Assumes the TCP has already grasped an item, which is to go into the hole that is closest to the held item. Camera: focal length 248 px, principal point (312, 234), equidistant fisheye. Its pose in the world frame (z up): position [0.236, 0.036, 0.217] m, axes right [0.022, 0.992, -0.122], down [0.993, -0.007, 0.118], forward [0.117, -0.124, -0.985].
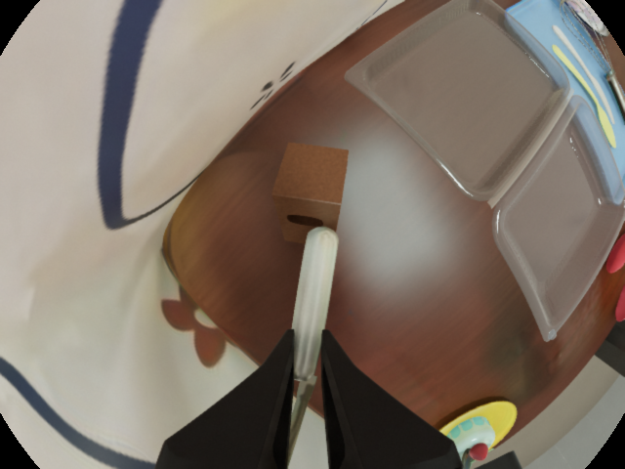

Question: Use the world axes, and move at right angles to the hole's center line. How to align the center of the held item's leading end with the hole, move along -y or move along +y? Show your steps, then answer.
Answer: Move right ≈ -11.5 mm, along [0.21, 0.97, -0.10]
Move to the far side ≈ -1.9 mm, along [0.49, -0.19, -0.85]
y: -11.5 × 0.97 + -1.9 × -0.19 = -10.8 mm
=> -y
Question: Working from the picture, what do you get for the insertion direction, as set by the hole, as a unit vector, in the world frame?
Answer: [-0.84, 0.13, -0.52]
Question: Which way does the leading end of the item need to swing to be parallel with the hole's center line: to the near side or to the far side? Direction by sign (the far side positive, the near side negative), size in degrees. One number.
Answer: -11
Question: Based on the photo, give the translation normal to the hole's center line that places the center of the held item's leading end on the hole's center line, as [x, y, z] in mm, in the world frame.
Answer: [-3.4, -10.8, 2.7]
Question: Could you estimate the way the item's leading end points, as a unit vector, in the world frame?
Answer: [-0.73, 0.10, -0.67]
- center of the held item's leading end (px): (324, 228)
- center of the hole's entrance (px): (304, 220)
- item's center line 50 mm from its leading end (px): (309, 314)
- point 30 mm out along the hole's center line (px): (293, 272)
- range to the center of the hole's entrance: 13.7 cm
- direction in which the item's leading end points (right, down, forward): [0.16, -0.81, 0.57]
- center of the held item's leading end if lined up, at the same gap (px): (304, 222)
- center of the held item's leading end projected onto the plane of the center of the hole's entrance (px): (324, 226)
